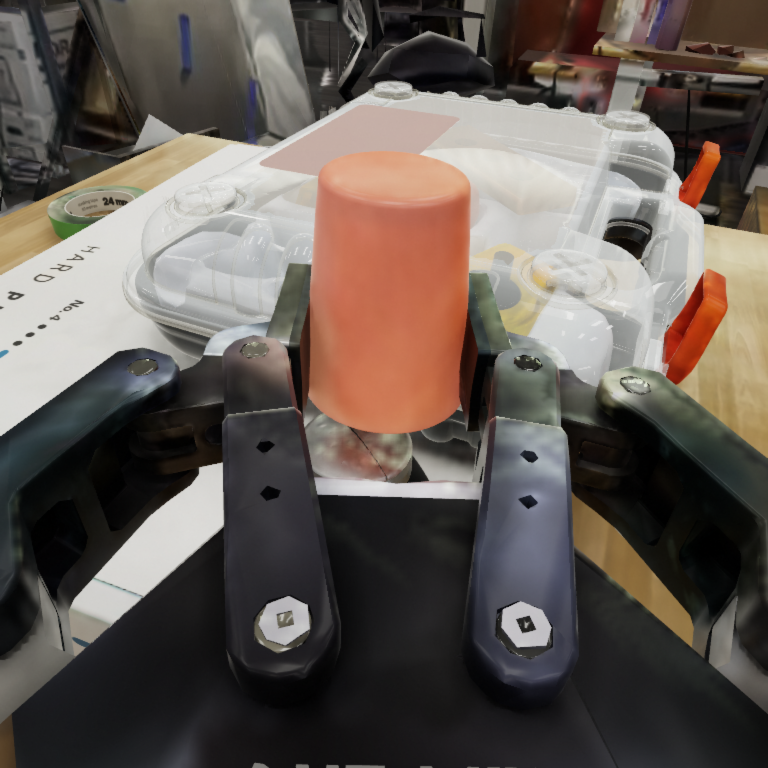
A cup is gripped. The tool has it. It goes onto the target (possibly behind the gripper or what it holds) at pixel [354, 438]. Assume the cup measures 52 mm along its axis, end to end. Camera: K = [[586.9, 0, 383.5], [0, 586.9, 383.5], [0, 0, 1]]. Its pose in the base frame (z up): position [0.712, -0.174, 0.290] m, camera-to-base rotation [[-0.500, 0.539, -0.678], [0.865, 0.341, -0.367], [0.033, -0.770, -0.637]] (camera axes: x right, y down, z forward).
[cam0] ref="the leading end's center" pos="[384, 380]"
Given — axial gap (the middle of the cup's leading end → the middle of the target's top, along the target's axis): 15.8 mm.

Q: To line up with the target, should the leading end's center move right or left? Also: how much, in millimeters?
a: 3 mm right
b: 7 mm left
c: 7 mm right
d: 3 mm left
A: b
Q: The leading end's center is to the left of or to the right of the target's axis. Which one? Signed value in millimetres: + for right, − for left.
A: 7
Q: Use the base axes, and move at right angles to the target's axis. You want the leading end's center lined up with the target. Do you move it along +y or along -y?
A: -y
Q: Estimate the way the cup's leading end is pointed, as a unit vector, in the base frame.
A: [0.02, 0.00, -1.00]
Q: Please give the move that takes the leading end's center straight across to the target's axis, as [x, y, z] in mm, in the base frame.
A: [8.0, -3.8, 0.0]
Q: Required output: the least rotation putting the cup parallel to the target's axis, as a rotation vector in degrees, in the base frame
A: [0, 1, 0]
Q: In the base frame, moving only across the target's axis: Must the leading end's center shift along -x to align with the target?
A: no
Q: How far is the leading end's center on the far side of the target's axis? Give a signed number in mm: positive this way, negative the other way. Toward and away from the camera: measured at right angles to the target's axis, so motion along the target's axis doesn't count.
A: 5
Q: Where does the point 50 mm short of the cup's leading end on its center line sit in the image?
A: [394, 183]
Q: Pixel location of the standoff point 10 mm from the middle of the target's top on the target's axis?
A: [354, 410]
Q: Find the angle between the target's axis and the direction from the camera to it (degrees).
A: 45°
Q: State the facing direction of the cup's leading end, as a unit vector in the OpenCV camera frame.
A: [-0.04, 0.78, 0.62]
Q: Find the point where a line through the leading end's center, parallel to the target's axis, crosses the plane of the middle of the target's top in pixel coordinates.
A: [382, 425]
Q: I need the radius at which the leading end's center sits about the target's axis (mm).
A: 9 mm
